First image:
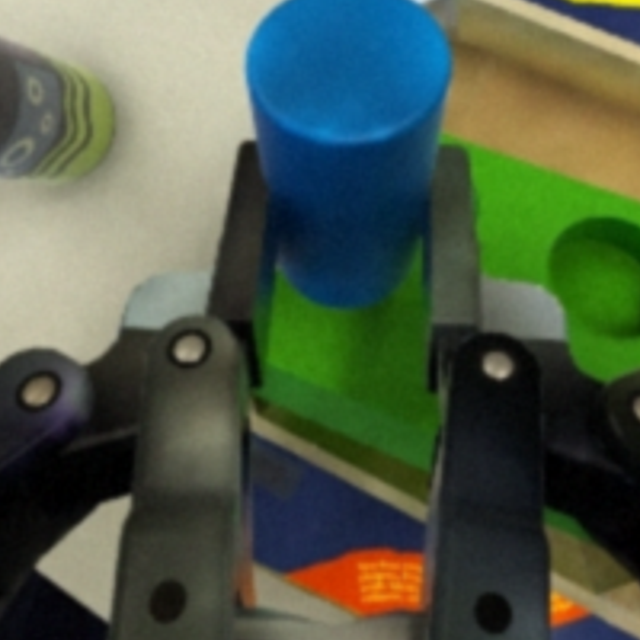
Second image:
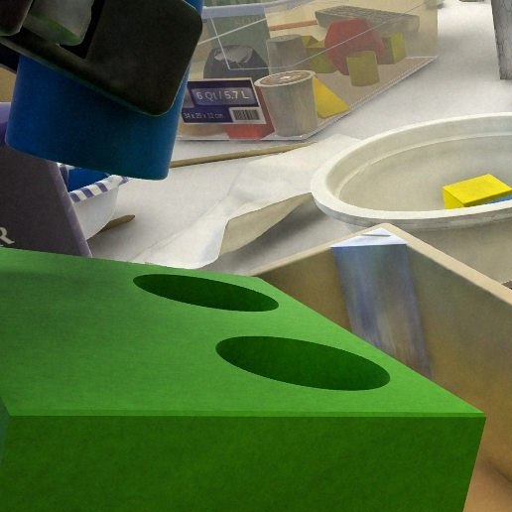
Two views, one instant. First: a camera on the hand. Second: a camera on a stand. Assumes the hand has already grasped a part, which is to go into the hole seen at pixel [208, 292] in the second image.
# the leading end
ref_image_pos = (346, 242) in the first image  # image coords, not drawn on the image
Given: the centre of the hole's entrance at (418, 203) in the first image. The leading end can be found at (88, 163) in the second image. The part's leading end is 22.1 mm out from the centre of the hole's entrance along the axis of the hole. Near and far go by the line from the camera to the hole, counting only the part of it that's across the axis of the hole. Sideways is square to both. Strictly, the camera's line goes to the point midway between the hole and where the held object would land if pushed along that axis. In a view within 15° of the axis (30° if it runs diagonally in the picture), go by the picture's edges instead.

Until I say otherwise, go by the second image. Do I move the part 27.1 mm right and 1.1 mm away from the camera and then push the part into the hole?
Yes. It's already straight, so go ahead.
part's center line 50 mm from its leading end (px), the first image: (347, 94)
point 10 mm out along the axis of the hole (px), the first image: (421, 182)
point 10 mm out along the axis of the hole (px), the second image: (217, 247)
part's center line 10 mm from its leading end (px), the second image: (98, 113)
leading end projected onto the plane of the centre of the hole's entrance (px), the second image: (68, 270)
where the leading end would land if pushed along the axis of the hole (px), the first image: (347, 284)

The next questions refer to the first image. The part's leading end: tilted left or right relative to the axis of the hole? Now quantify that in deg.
0°
